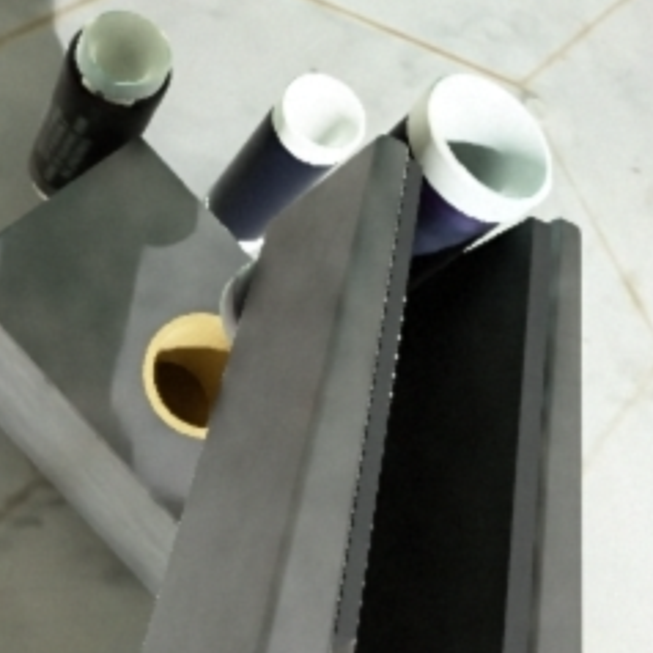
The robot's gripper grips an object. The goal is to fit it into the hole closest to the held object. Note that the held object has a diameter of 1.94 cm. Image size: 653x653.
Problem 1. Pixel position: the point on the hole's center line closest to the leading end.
(265, 326)

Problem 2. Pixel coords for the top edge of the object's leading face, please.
(271, 268)

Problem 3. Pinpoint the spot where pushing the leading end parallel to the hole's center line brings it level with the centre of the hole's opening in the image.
(212, 369)

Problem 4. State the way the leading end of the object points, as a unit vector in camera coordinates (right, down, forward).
[-0.52, 0.50, 0.70]

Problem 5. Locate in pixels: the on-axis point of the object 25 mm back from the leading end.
(353, 253)

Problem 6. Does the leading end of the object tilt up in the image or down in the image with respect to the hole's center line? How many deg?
7° down

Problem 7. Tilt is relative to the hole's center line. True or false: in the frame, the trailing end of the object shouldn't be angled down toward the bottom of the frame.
False

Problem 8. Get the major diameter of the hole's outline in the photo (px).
108

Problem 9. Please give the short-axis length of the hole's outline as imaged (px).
101

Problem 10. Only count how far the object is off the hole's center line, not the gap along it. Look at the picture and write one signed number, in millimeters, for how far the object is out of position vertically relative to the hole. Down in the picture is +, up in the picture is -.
-1.1 mm

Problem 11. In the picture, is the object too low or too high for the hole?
It's too high in the picture.

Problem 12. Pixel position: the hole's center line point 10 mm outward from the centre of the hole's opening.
(223, 359)

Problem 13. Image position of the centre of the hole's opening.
(205, 374)

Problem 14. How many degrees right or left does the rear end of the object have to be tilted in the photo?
5° left.

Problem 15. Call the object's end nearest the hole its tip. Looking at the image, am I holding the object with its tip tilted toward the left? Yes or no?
Yes

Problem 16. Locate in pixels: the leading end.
(272, 321)

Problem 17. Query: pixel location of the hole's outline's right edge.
(256, 380)

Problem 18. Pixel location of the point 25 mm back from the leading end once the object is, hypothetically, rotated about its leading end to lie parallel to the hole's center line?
(339, 268)

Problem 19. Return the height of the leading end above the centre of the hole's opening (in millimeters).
29.9
